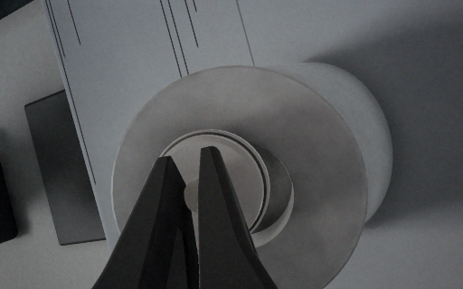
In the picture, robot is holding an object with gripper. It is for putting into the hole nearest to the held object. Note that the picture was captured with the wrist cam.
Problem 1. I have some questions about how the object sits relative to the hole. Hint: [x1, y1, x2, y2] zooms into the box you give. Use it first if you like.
[60, 30, 310, 280]
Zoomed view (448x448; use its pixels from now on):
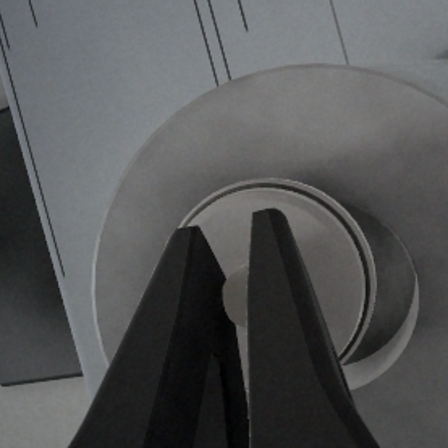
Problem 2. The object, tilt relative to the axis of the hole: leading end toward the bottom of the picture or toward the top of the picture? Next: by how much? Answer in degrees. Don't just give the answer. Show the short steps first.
Leading end at (272, 282)
20 mm back along its center line: (248, 300)
If it were straight, that would be at (253, 316)
The difference has a component of 16.2 px toward the top of the picture
At about 8.07 px/mm, that's 16.2 / 8.07 = 2.0 mm
Its rear end leans asin(2.0 / 20) = 6° that way, so its leading end points toward the bottom of the picture
Answer: 6° down
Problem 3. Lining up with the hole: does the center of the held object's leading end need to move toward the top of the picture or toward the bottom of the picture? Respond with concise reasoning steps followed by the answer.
Leading end at (272, 282), hole at (317, 297)
Gap along the axis ≈ 7.1 mm
Pushed straight in, it lands at (277, 272)
Its miss has a component of 24.0 px toward the top of the picture
Scale that way ≈ 6.56 px/mm
Offset = 24.0 / 6.56 = 3.7 mm
Answer: down
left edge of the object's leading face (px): (169, 280)
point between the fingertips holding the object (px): (239, 244)
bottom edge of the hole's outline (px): (317, 395)
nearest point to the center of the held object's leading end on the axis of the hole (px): (314, 308)
